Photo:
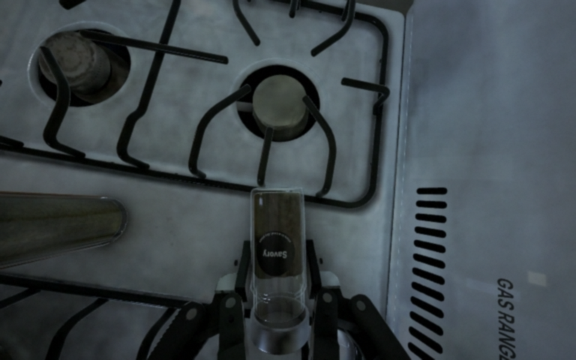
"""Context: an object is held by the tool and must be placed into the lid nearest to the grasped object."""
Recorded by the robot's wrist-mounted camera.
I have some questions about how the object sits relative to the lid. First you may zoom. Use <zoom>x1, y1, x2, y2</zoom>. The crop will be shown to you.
<zoom>220, 160, 420, 360</zoom>
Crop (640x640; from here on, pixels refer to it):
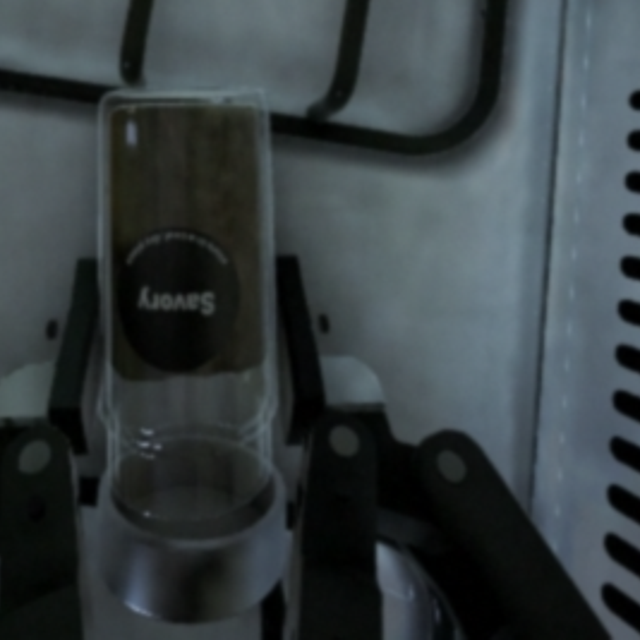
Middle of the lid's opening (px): x=193, y=480
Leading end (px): x=190, y=463
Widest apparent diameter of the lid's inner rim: 165 px
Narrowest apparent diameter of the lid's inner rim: 100 px
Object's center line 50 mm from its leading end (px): x=187, y=248
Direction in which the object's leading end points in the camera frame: [0.02, 0.99, -0.12]
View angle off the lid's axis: 61 degrees
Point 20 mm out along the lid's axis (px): x=196, y=391
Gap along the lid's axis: 4.8 mm
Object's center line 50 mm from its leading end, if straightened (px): x=199, y=246
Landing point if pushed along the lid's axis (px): x=189, y=485
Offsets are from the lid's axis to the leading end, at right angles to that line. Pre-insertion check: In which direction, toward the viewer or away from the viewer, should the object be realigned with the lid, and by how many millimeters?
Away from the viewer, 1.7 mm
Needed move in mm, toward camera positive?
-1.7 mm
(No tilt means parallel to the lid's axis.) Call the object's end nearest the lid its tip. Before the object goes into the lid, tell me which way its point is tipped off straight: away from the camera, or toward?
Away
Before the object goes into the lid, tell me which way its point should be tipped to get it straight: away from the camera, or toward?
Toward
